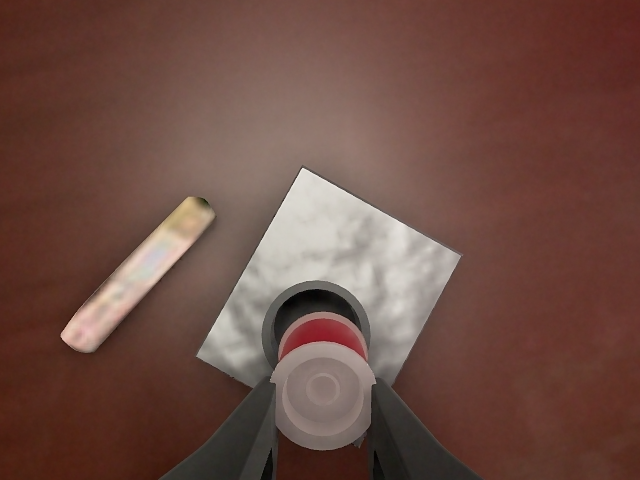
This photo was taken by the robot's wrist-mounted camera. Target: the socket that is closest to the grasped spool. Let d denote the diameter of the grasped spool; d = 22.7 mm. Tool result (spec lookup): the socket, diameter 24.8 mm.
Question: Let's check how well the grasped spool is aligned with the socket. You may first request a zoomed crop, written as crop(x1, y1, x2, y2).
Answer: crop(180, 190, 410, 420)
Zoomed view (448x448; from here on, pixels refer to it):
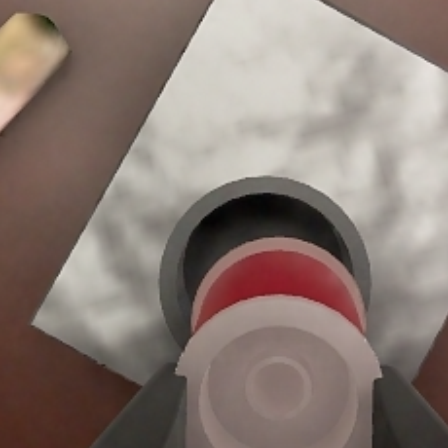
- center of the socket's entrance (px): [265, 282]
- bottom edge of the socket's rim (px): [265, 373]
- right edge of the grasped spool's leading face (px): [365, 321]
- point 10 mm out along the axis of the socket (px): [266, 292]
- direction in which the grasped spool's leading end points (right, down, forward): [0.01, -0.10, 1.00]
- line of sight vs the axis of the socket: 8 degrees
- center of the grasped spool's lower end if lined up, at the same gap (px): [266, 290]
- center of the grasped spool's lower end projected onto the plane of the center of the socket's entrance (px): [276, 310]
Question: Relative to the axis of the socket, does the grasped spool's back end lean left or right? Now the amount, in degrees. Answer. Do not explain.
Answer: 2 degrees left
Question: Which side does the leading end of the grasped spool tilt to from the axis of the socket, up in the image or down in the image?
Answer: up
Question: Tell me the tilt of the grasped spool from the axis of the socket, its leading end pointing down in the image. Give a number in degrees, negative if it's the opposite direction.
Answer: -8
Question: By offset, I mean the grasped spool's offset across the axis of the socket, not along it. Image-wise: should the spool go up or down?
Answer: Up
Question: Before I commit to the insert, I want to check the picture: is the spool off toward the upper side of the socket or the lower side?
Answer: It's off toward the lower side in the picture.
